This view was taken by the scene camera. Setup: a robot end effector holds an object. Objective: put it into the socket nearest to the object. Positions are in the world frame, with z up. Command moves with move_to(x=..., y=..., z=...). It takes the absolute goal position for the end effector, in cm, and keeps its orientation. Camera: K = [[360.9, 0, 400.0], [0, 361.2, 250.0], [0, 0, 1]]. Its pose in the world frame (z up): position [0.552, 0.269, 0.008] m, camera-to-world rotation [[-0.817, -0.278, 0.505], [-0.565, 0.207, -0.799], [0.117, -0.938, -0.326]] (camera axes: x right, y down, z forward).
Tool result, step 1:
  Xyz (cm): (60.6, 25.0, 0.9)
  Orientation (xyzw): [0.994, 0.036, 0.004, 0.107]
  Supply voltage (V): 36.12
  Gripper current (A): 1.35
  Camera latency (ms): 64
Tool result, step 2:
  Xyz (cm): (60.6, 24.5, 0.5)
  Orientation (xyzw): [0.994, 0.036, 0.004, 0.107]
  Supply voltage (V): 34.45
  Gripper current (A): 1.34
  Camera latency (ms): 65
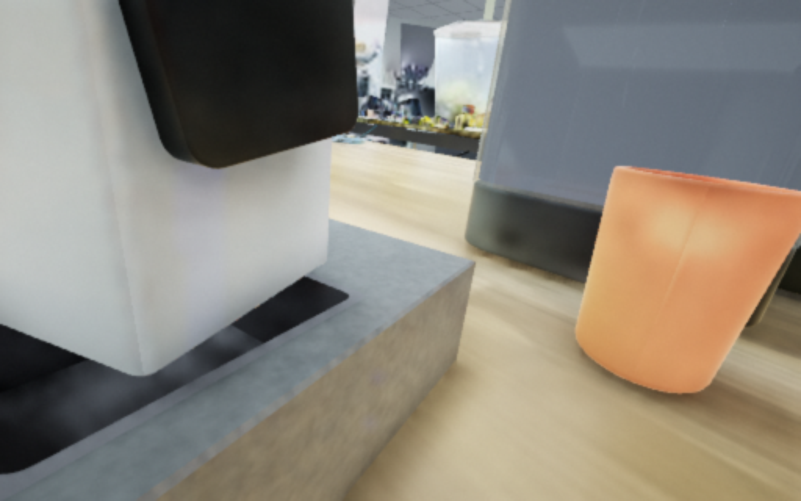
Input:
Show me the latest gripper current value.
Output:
1.34 A
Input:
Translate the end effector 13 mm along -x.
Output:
move_to(x=59.3, y=24.5, z=0.5)
